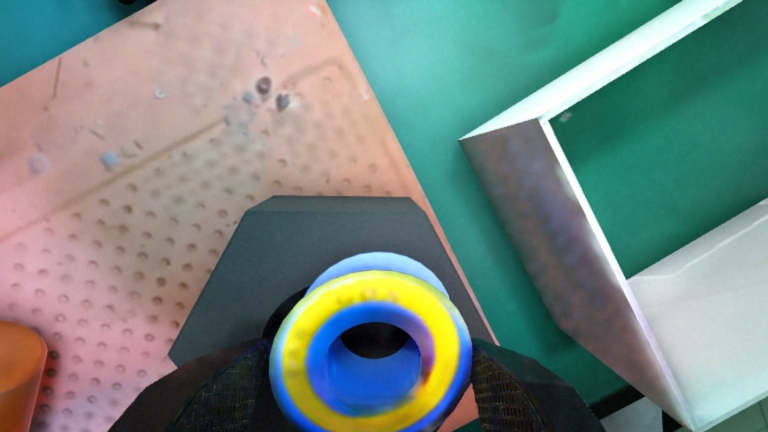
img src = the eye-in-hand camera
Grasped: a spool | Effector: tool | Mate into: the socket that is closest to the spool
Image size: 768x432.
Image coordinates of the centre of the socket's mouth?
[338, 351]

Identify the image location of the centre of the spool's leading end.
[375, 324]

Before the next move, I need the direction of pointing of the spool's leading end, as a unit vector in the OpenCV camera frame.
[-0.07, -0.18, 0.98]

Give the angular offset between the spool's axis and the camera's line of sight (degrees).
28

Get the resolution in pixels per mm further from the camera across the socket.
3.1

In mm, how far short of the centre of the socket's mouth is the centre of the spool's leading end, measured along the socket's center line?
1.7 mm

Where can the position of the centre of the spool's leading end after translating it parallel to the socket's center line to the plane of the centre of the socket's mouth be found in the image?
[375, 321]

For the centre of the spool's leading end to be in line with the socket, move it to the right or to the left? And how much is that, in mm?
10.6 mm left

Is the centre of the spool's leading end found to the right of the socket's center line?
yes

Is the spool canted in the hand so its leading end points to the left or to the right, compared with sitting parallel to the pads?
left

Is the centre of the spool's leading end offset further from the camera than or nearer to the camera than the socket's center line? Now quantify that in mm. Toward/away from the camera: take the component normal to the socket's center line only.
9.3 mm nearer
